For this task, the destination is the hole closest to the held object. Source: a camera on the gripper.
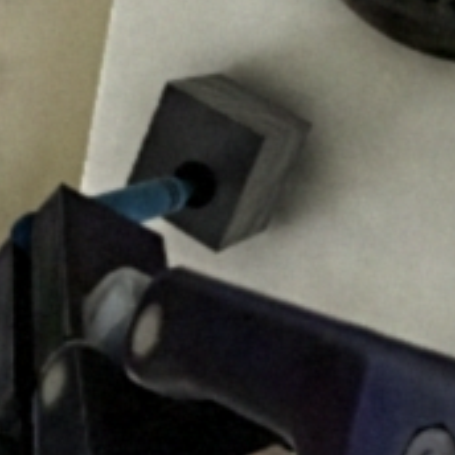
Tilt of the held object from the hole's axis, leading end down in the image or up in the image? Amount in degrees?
0°
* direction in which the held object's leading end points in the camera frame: [0.33, 0.00, 0.94]
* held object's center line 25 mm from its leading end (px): (149, 200)
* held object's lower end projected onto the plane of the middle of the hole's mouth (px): (188, 188)
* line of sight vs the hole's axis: 30°
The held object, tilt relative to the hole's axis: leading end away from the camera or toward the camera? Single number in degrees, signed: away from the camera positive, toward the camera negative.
11
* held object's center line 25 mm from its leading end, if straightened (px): (129, 208)
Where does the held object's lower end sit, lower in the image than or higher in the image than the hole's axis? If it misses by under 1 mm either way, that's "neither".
neither
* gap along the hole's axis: 0 mm
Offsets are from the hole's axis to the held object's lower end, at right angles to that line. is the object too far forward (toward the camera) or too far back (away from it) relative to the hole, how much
too far back, 2 mm
